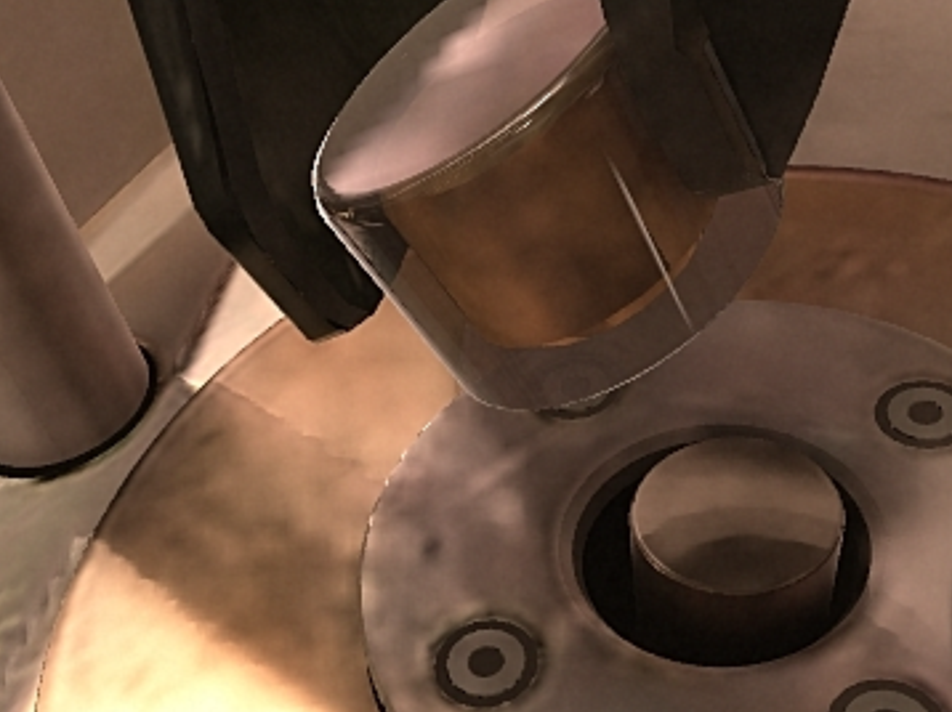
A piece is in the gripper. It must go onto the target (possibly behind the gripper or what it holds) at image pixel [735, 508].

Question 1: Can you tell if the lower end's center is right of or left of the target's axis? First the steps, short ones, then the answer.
Lower end at (609, 274), target at (735, 508)
Gap along the axis ≈ 28.0 mm
Pushed straight on, it lands at (627, 540)
Its miss has a component of 107.7 px left
Scale that way ≈ 11.67 px/mm
Offset = 107.7 / 11.67 = 9.2 mm
So: left
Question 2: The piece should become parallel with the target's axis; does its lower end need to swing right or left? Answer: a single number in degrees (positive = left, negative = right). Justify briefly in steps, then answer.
Lower end at (609, 274)
10 mm back along its center line: (532, 153)
If it were straight, that would be at (600, 135)
The difference has a component of 69.8 px left
At about 16.6 px/mm, that's 69.8 / 16.6 = 4.2 mm
Its back end leans asin(4.2 / 10) = 25° that way, so its lower end points right
So: +25
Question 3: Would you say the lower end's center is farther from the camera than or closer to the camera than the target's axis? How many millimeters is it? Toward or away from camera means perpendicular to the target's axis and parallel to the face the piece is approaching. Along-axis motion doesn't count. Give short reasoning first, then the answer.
Lower end at (609, 274), target at (735, 508)
Gap along the axis ≈ 28.0 mm
Pushed straight on, it lands at (627, 540)
Its miss has a component of 29.8 px closer to the camera
Scale that way ≈ 8.78 px/mm
Offset = 29.8 / 8.78 = 3.4 mm
So: closer, 3.4 mm
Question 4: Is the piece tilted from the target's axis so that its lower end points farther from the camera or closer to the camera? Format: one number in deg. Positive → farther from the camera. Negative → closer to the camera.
-2
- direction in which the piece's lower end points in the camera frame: [0.55, 0.54, 0.63]
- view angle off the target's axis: 41°
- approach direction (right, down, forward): [0.15, 0.58, 0.80]
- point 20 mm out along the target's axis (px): (744, 327)
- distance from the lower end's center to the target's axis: 9.8 mm
